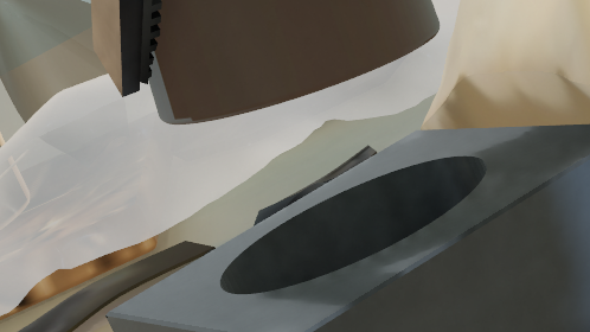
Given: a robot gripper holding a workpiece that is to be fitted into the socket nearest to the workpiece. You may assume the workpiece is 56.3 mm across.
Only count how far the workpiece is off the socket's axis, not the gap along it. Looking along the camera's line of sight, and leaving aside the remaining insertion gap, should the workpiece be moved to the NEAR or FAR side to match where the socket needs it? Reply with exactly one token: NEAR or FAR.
FAR

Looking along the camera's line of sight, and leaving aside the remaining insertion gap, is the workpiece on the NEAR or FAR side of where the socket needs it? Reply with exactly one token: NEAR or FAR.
NEAR

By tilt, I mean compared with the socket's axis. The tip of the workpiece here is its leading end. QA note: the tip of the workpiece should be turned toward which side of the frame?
Right

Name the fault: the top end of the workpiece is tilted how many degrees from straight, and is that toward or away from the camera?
1.7 degrees away from the camera

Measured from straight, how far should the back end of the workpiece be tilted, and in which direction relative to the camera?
1.7°, toward the camera

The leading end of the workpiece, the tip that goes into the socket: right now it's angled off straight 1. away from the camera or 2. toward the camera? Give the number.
2

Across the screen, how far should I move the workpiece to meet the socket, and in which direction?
3.0 mm to the left
